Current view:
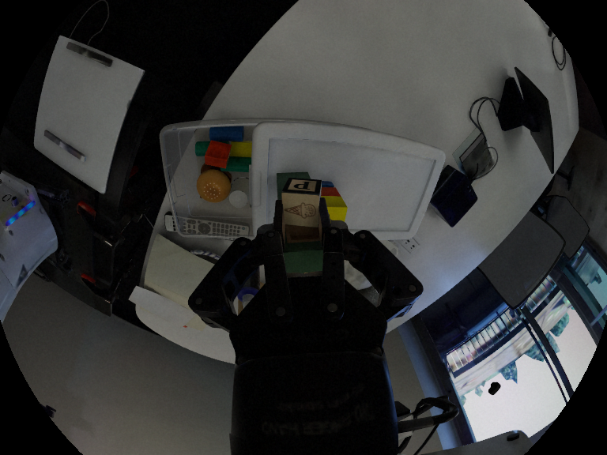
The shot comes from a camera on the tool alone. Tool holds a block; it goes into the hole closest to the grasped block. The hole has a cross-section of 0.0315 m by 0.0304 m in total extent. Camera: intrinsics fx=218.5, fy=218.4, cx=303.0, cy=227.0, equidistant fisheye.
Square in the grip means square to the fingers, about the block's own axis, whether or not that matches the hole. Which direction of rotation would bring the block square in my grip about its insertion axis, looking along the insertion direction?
Counterclockwise

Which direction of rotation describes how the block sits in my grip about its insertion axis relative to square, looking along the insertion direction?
Clockwise

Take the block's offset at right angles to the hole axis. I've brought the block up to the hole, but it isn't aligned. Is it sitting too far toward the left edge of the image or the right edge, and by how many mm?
The left edge, 4.0 mm

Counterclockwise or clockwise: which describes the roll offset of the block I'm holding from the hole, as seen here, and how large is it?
Clockwise, 15.7°.

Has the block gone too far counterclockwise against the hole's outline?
No
